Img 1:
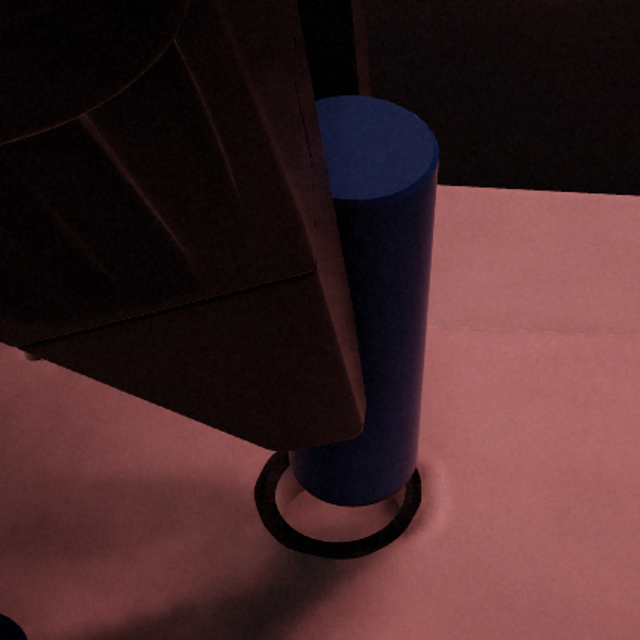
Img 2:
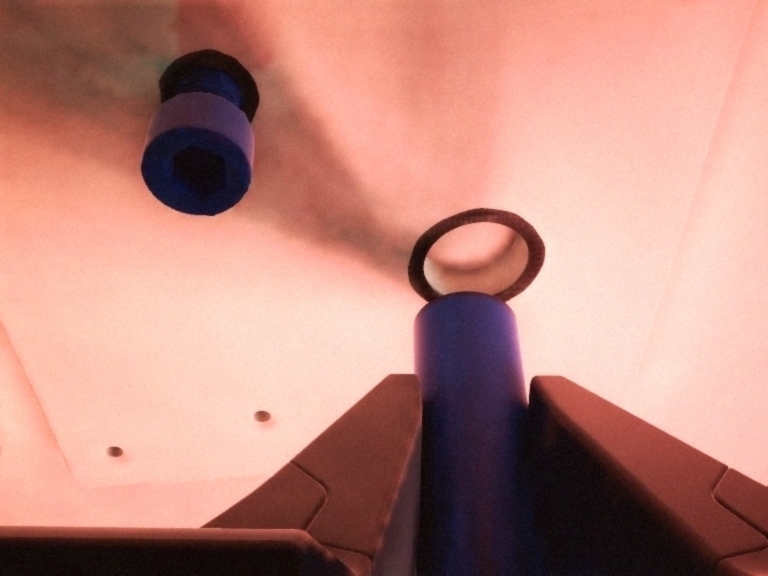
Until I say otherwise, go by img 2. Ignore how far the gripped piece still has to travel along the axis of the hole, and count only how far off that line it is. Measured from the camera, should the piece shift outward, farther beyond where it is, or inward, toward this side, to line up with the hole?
Inward
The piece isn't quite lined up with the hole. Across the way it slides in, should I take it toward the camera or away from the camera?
toward
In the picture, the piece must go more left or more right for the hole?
More right
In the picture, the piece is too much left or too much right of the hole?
Too much left
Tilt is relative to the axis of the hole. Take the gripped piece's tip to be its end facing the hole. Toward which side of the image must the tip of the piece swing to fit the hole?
Left
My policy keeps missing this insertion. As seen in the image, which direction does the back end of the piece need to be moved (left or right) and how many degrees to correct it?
Right, 6 degrees
